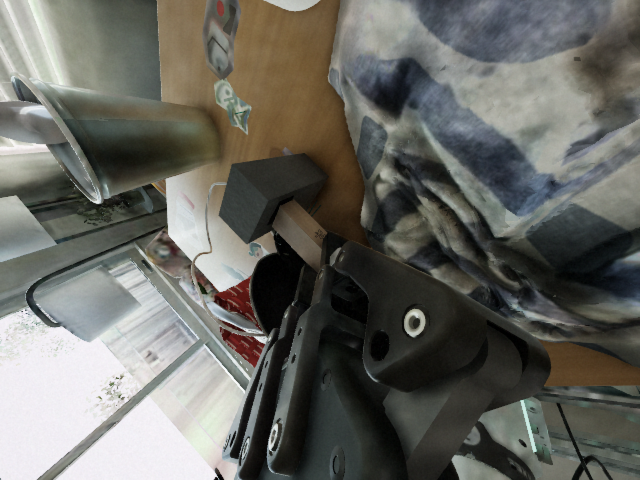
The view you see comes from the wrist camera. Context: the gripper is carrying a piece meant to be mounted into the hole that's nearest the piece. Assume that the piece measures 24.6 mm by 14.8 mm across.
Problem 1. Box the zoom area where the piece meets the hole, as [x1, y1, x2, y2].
[250, 180, 350, 280]
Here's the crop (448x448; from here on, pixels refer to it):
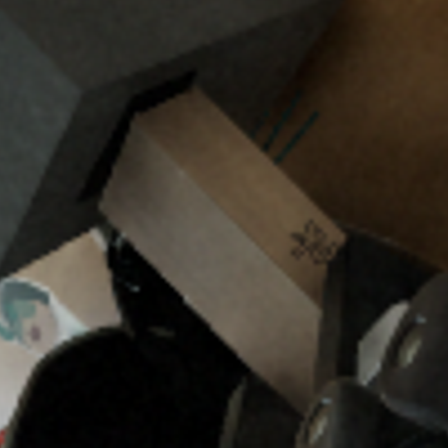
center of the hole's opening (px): (135, 137)
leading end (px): (145, 148)
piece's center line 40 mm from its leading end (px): (309, 315)
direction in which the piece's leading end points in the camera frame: [-0.70, -0.71, 0.11]
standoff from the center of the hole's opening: 2 mm
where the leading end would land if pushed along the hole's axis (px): (135, 138)
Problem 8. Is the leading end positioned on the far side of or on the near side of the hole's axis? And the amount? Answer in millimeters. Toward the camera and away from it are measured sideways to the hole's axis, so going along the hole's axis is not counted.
Unclear from this view: somewhere between 4 mm to the near side and 7 mm to the far side. I'd look again from closer, or from another side.
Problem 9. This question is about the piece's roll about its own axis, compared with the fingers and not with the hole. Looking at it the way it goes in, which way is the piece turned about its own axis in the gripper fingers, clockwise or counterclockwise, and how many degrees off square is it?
18° counterclockwise
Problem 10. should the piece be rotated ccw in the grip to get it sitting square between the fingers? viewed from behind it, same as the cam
no
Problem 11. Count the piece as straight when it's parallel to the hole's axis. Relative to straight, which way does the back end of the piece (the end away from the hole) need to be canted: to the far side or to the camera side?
Far side
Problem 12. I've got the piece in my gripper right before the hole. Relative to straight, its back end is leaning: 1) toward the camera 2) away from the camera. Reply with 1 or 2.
1
